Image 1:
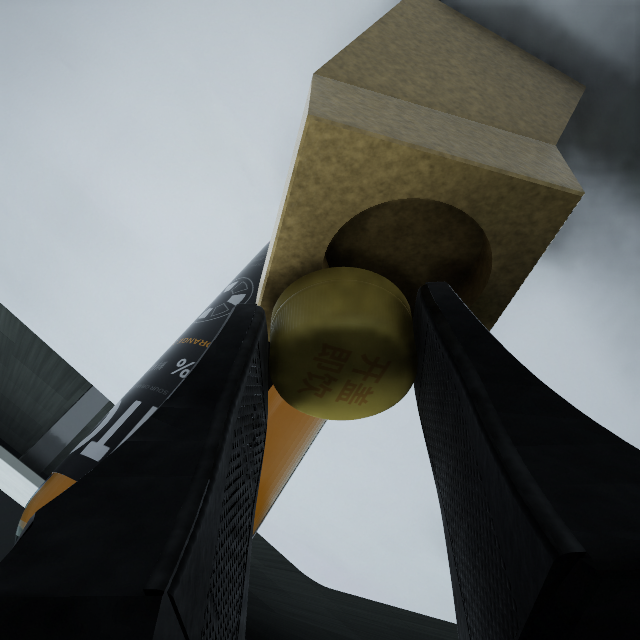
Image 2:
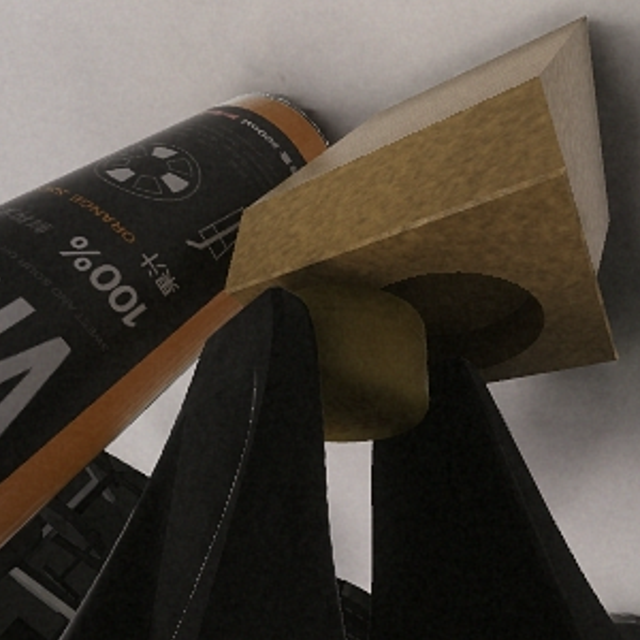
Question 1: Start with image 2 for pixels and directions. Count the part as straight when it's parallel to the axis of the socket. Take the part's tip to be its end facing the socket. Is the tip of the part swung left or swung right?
It's swung left.
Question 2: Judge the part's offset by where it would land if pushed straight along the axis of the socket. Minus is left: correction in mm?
19.1 mm
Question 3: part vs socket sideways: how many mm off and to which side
19.1 mm, left
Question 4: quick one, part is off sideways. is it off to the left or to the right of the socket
to the left
